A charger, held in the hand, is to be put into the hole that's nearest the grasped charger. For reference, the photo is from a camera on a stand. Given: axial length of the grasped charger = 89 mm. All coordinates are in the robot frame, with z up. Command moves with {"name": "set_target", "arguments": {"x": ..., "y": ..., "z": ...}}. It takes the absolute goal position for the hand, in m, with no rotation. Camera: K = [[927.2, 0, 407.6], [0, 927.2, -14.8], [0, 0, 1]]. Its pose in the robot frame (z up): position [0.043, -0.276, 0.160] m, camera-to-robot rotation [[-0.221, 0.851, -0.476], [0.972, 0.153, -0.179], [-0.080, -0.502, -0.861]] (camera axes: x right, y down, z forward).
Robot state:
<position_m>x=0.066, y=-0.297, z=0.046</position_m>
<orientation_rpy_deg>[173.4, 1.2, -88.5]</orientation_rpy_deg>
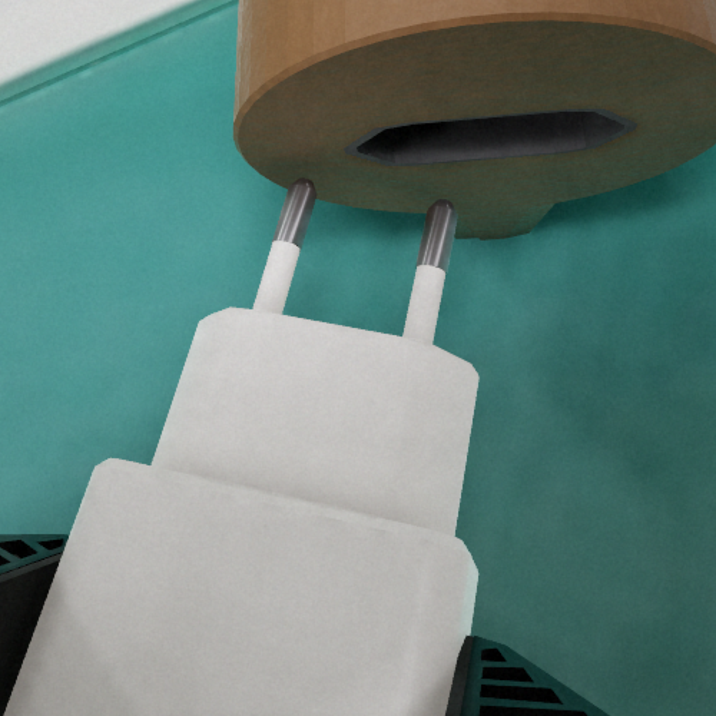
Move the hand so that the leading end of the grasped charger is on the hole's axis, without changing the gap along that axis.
{"name": "set_target", "arguments": {"x": 0.062, "y": -0.282, "z": 0.048}}
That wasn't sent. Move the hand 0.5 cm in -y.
{"name": "set_target", "arguments": {"x": 0.066, "y": -0.302, "z": 0.046}}
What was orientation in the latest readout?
[173.4, 1.2, -88.5]
